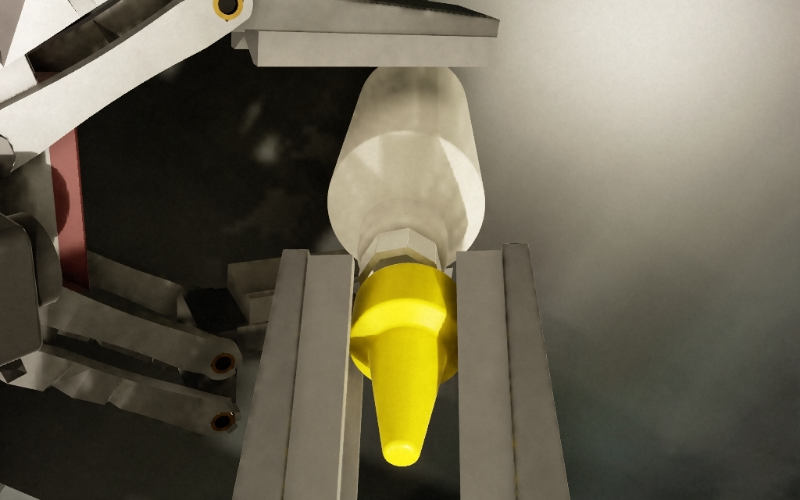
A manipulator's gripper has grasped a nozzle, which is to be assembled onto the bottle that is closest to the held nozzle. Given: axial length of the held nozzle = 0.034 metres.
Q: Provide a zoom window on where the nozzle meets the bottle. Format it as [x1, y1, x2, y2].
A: [210, 140, 560, 490]
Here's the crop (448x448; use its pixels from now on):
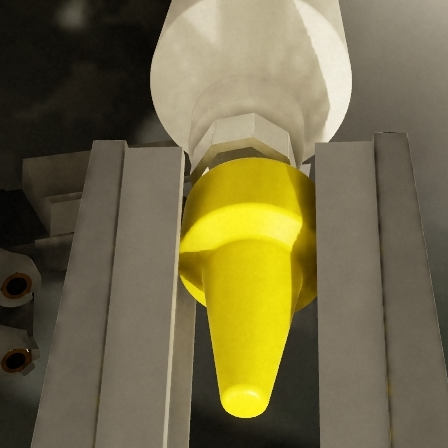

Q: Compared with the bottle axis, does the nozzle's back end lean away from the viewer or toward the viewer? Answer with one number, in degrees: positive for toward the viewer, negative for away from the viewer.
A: -7

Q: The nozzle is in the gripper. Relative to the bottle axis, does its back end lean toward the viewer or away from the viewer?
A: Away
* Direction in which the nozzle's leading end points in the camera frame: [0.05, -0.55, 0.83]
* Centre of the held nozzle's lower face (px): (256, 213)
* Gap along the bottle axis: 4 mm
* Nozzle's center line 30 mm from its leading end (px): (246, 377)
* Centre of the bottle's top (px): (243, 185)
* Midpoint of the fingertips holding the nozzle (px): (253, 188)

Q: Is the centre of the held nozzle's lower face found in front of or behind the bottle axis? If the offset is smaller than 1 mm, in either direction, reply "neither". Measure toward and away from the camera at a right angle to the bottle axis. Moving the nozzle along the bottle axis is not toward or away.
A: Behind

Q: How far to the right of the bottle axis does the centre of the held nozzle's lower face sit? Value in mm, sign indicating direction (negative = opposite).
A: 2

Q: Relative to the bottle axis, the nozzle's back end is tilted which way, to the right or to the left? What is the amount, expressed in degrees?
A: Left, 1 deg
